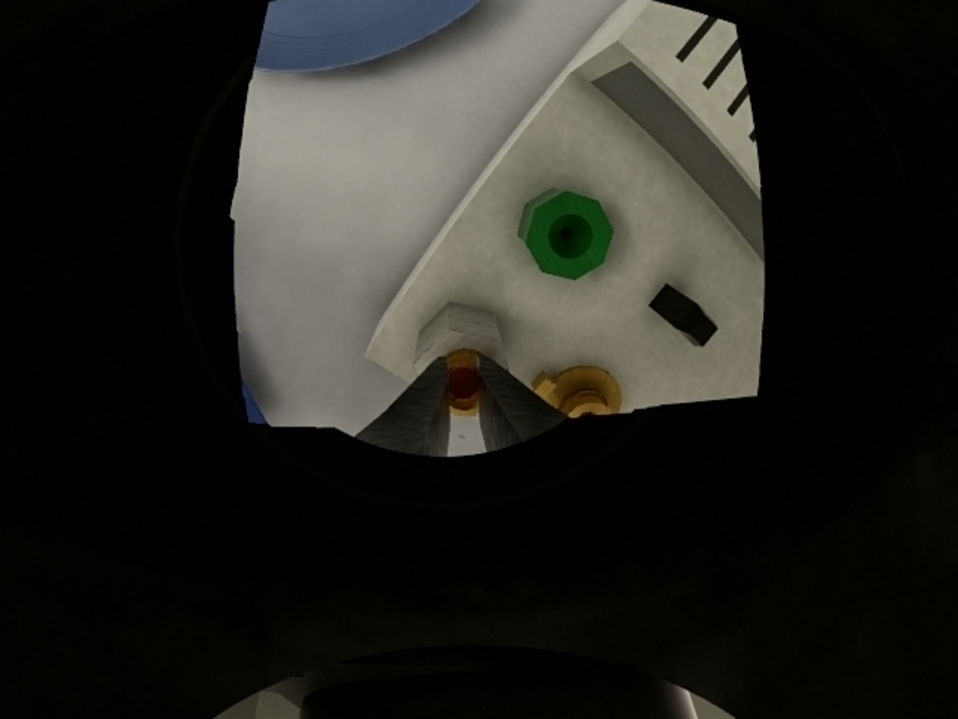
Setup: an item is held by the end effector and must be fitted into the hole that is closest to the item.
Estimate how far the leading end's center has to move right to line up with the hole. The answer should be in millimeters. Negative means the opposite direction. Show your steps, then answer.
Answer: Leading end at (462,380), hole at (464,392)
Gap along the axis ≈ 6.0 mm
Pushed straight in, it lands at (462,372)
Its miss has a component of 1.6 px left
Scale that way ≈ 2.89 px/mm
Offset = 1.6 / 2.89 = 0.6 mm
Answer: +0.6
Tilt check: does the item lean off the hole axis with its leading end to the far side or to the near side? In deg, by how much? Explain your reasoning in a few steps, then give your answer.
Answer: If it were straight, the item would be seen about 29° from end-on
It's seen about 6° from end-on
Its tail end leans 29 - 6 = 23° to the near side, so its leading end points to the far side
Answer: 23° to the far side
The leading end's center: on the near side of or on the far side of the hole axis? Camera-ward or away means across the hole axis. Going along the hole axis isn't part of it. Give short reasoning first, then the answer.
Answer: Leading end at (462,380), hole at (464,392)
Gap along the axis ≈ 6.0 mm
Pushed straight in, it lands at (462,372)
Its miss has a component of 20.5 px to the near side
Scale that way ≈ 2.53 px/mm
Offset = 20.5 / 2.53 = 8.1 mm
Answer: near side
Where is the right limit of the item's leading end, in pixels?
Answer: (480,379)
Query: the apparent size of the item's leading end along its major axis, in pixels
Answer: 36
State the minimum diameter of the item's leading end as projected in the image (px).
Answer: 36
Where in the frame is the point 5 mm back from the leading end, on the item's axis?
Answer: (462,382)
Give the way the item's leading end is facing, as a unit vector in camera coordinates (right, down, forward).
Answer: [-0.07, -0.06, 1.00]
